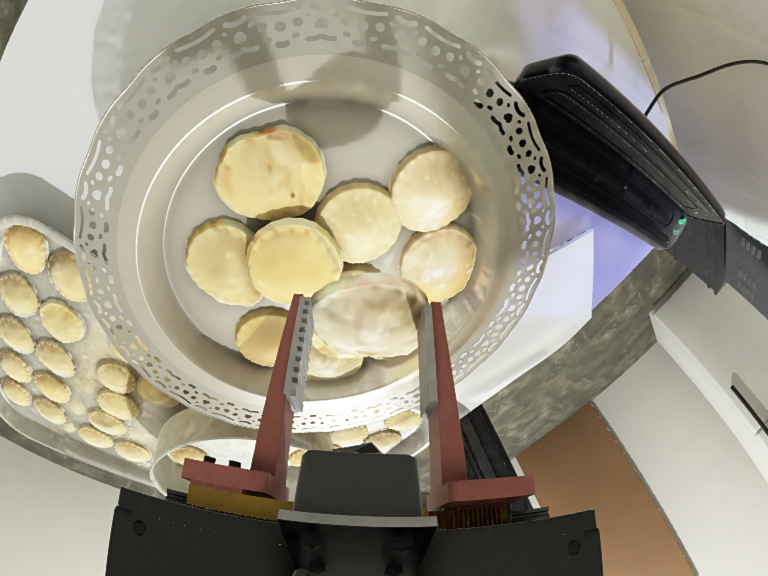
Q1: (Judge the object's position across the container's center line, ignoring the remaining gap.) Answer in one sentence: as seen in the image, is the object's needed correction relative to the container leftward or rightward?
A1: Its needed correction is leftward.

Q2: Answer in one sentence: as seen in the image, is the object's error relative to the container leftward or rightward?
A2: Its error is rightward.

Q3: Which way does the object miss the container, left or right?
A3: right

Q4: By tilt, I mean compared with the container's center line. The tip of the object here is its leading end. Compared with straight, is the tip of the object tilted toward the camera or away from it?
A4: The tip is tilted 10° toward the camera.

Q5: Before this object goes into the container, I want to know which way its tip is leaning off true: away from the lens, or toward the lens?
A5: Toward the lens

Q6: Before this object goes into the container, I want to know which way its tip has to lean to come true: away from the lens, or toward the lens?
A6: Away from the lens

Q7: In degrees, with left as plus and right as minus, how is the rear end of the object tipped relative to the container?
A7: +15°

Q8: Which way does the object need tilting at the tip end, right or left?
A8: Left

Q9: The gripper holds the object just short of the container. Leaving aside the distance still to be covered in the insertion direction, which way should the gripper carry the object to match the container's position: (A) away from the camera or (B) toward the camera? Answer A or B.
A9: A

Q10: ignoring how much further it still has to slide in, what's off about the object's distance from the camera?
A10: it's too close
